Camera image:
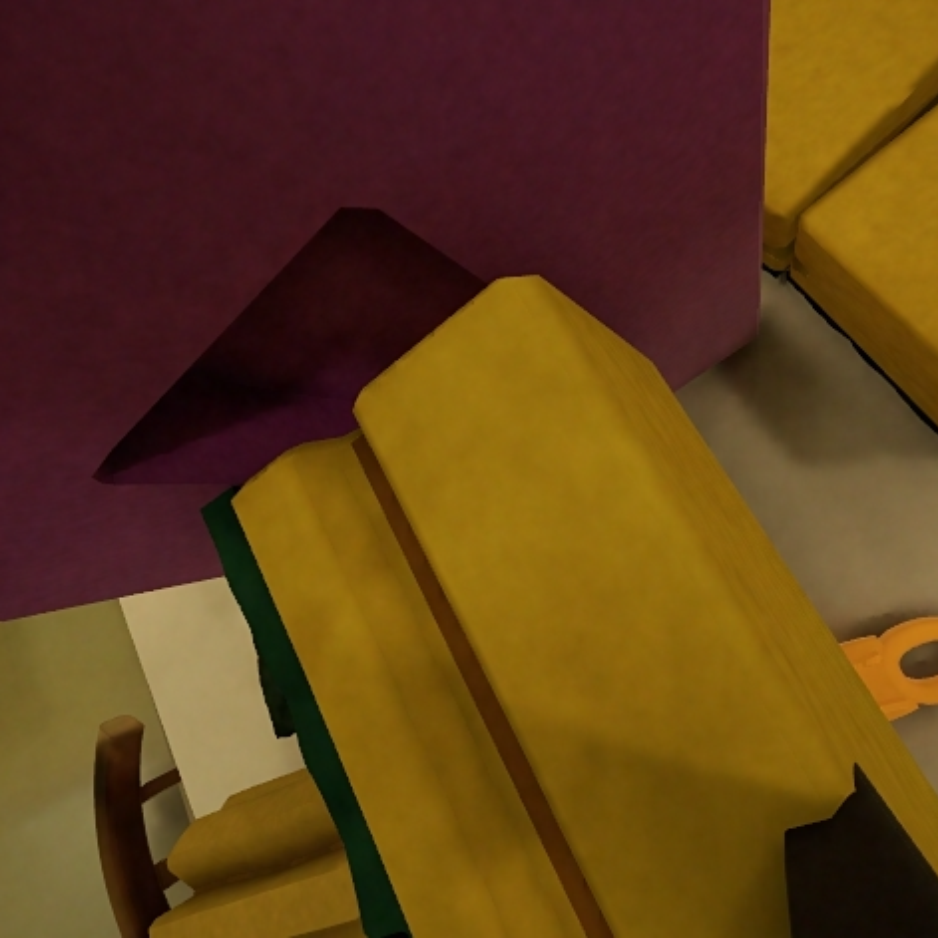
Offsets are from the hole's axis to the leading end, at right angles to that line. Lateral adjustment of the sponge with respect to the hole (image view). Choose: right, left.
Left

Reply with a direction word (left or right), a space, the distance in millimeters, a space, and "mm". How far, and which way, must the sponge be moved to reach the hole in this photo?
left 8.7 mm

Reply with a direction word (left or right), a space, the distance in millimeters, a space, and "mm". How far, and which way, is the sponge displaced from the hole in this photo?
right 8.7 mm

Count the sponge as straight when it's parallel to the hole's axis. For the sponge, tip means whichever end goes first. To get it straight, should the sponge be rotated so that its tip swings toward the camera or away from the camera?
Away from the camera

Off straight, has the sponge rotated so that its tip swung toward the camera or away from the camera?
Toward the camera

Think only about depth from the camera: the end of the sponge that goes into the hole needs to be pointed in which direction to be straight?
Away from the camera
